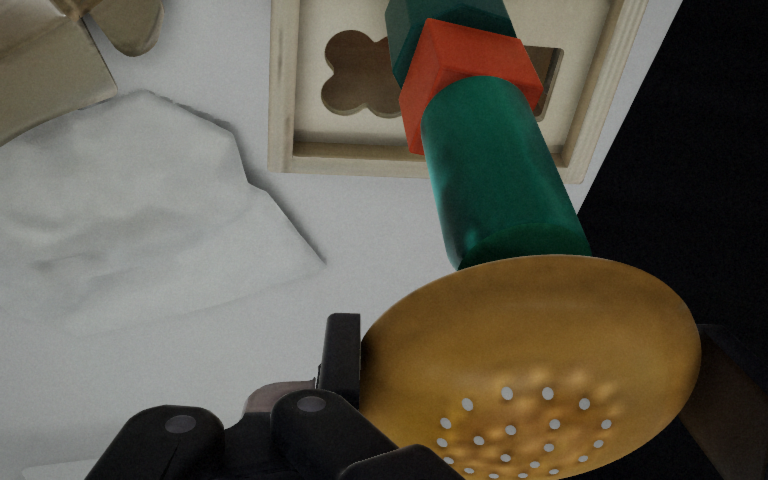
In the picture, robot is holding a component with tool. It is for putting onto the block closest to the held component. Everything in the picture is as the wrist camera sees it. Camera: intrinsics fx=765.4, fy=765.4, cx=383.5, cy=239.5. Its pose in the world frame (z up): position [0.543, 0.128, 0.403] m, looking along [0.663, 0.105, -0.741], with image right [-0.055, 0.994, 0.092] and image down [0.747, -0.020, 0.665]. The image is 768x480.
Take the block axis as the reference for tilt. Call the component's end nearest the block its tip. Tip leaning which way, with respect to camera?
Toward the camera.

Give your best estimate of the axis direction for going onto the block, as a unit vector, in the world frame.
[0.00, 0.00, -1.00]

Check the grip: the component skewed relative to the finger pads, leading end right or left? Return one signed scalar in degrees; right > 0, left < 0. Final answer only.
-3.6

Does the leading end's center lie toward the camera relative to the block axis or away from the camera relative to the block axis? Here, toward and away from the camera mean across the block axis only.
away

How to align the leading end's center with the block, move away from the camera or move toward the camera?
toward

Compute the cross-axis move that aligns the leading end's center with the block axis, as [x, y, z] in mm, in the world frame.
[-10.9, 2.7, 0.0]

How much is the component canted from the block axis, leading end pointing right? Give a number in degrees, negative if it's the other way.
3.8

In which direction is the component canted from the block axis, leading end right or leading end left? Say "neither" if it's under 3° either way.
right

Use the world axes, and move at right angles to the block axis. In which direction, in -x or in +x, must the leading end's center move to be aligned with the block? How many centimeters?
-x, 1.09 cm

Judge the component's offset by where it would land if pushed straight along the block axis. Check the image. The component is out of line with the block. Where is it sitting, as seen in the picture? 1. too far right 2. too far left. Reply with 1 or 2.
2

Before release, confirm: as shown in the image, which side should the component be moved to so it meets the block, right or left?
Right

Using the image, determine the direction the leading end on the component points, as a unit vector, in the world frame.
[-0.10, 0.03, -0.99]

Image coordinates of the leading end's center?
(519, 362)

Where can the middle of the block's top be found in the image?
(524, 276)

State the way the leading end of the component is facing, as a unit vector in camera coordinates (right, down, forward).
[-0.05, -0.74, 0.68]

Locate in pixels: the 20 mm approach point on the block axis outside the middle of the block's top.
(547, 346)

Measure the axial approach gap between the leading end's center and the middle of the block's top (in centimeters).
1.49 cm

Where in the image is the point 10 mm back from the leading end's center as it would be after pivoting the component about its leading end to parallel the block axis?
(530, 400)

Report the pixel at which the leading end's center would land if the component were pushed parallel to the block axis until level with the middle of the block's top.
(504, 310)
